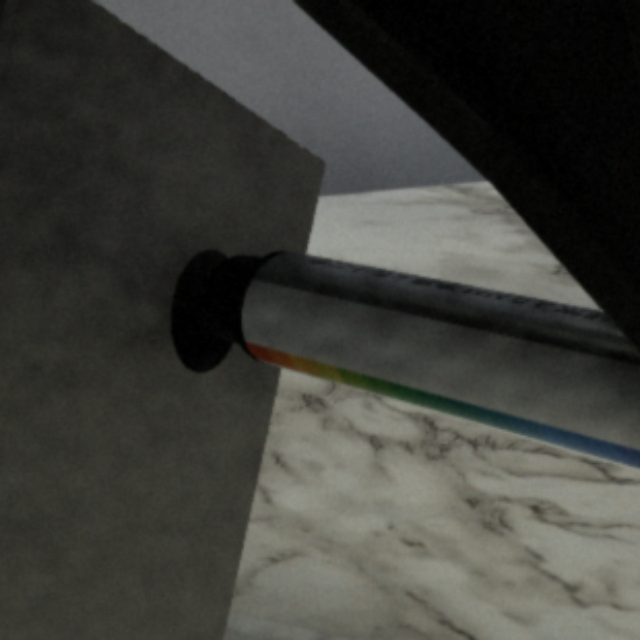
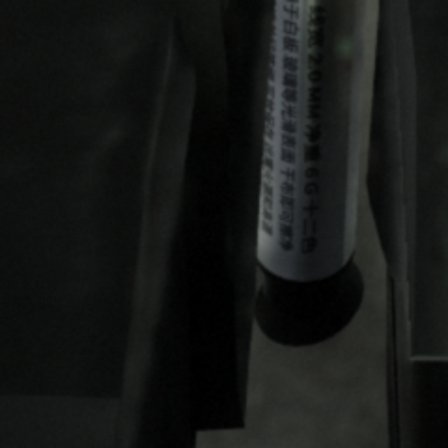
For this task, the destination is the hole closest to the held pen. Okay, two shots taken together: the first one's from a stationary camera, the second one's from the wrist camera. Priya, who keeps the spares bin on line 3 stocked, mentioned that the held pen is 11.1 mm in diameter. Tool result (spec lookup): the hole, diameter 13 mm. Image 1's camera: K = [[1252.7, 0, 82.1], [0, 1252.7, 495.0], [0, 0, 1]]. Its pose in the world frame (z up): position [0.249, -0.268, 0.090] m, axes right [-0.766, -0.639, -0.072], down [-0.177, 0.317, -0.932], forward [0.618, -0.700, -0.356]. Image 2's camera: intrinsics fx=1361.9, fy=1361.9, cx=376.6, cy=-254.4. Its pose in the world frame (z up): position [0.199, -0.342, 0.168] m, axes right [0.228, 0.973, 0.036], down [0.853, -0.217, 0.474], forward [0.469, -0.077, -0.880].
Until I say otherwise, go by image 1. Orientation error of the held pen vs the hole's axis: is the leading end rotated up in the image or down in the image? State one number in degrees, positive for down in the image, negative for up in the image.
-5.5
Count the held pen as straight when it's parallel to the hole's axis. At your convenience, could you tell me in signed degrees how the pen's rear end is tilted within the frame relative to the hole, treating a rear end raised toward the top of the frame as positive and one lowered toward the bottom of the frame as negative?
-5.5°
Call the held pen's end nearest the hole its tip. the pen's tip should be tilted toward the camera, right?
yes
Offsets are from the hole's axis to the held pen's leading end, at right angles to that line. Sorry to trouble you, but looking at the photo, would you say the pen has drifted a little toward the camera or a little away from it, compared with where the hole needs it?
toward
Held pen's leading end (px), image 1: [233, 296]
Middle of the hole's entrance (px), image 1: [207, 311]
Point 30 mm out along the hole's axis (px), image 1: [480, 340]
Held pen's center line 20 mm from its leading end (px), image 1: [378, 331]
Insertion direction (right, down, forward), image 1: [-0.77, -0.18, 0.62]
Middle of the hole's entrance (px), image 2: [309, 296]
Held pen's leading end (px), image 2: [302, 290]
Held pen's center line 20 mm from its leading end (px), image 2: [306, 155]
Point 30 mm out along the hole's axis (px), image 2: [237, 106]
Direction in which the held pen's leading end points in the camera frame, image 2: [-0.05, 0.89, 0.45]
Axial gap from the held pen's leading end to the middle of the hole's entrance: 3 mm
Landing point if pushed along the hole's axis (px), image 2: [310, 310]
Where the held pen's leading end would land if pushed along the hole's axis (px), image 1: [205, 294]
